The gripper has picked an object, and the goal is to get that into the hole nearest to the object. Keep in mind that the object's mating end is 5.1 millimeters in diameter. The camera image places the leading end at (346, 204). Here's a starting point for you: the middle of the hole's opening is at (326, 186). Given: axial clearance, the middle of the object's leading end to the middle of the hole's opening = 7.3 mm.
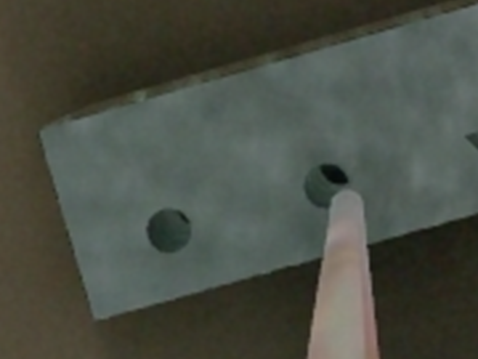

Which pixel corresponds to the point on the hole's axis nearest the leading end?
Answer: (322, 193)

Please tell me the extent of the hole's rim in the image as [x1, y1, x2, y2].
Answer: [303, 163, 349, 208]

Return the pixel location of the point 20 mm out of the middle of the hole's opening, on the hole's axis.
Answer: (313, 206)

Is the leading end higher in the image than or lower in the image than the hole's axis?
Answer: Lower

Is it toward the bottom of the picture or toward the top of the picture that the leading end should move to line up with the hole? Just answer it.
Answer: Up

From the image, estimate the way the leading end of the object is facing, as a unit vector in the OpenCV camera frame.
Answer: [-0.02, -0.04, 1.00]

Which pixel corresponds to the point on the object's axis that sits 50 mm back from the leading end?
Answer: (345, 260)

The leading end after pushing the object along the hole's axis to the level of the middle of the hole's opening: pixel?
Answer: (350, 196)

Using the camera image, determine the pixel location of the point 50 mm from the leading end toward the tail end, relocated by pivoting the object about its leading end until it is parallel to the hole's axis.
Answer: (315, 265)

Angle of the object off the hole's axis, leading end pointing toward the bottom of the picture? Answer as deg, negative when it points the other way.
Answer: 0.9

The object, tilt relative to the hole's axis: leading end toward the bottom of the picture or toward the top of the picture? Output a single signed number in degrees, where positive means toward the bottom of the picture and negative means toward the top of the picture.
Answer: 0.9

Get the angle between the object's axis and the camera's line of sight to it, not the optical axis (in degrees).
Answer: 7.8 deg

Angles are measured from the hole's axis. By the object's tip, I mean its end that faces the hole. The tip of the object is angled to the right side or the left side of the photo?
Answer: It is angled to the left side.

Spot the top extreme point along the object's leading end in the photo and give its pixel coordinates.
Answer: (346, 188)

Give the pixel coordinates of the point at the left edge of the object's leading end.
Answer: (331, 204)

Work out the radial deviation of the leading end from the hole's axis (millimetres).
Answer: 4 mm
